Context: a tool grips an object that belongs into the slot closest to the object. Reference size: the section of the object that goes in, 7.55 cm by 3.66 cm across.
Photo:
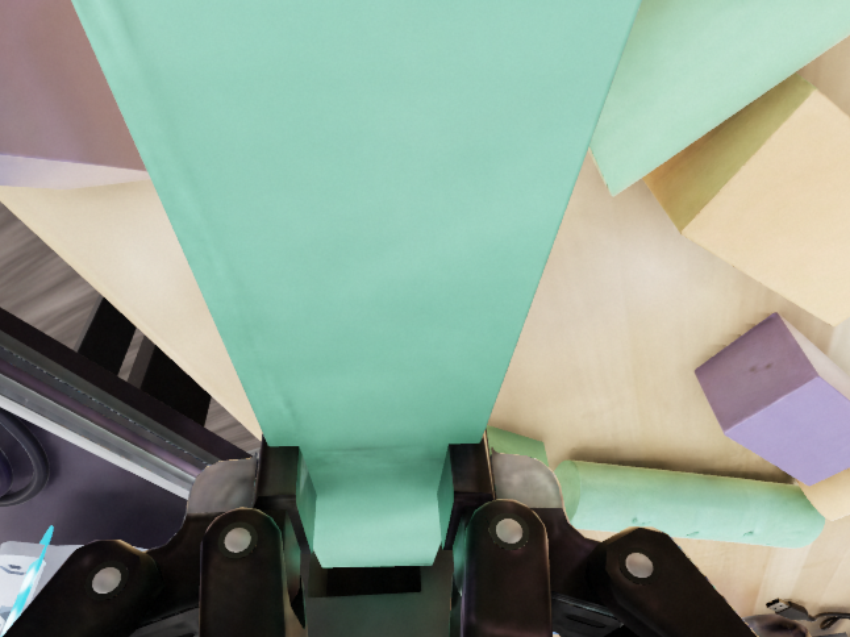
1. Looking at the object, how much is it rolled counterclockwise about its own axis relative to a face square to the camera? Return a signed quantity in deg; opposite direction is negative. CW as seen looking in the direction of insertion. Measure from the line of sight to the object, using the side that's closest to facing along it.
-1
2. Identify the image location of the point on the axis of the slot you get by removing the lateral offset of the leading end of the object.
(361, 481)
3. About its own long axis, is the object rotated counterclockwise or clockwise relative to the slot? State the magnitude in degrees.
0 deg
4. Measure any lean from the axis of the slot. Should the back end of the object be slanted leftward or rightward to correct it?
It should be slanted leftward.
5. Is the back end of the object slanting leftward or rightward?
It slants rightward.
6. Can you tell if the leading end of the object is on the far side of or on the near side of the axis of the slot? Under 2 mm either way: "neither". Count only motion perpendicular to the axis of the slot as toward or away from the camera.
far side
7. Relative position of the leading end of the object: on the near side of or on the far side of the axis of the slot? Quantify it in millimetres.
6.1 mm to the far side
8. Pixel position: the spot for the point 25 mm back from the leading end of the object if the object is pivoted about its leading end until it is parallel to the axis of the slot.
(366, 415)
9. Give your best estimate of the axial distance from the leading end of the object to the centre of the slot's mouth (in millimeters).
10.3
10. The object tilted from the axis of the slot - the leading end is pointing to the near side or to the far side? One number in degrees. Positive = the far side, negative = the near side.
+13
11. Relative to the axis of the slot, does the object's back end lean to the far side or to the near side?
near side
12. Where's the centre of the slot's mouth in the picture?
(365, 497)
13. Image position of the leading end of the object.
(376, 463)
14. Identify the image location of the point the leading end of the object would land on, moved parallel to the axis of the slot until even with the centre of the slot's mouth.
(379, 480)
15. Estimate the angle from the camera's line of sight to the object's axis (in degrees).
26
